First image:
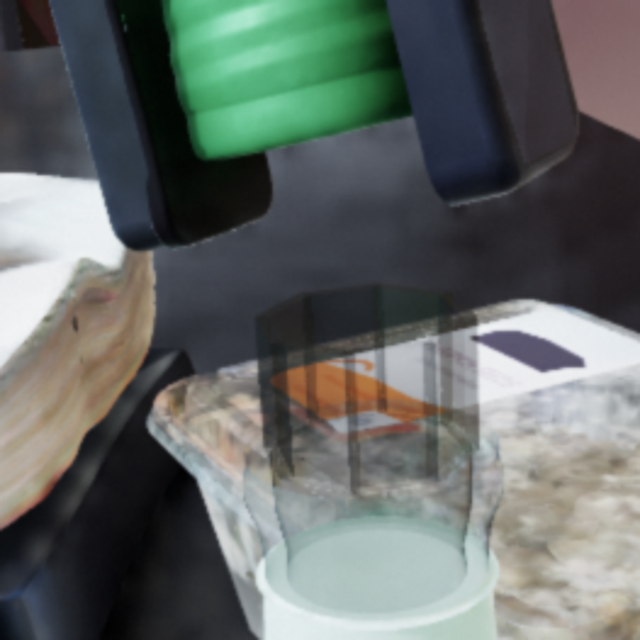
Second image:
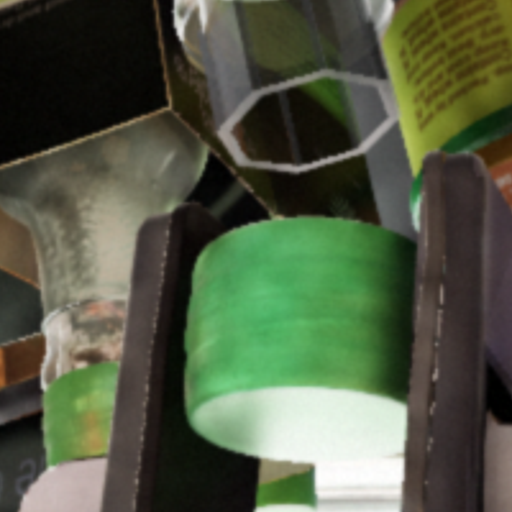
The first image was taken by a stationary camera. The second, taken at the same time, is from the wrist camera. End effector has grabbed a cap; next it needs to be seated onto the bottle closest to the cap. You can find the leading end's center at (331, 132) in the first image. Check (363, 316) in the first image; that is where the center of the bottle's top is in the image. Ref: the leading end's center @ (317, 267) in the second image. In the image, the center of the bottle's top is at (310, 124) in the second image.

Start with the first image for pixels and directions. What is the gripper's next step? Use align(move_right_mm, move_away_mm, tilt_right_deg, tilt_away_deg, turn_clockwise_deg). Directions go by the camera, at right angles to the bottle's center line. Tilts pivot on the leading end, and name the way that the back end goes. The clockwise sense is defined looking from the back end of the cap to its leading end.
align(2.1, -1.7, 9, -9, 0)
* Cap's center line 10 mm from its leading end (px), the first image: (309, 22)
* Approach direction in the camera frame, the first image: [0.09, 0.92, 0.38]
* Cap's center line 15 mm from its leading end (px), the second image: (312, 404)
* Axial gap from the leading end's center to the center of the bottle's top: 17.3 mm
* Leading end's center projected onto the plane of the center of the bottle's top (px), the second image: (287, 129)
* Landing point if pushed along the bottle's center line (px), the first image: (341, 311)

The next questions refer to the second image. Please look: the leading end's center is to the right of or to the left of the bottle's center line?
Left
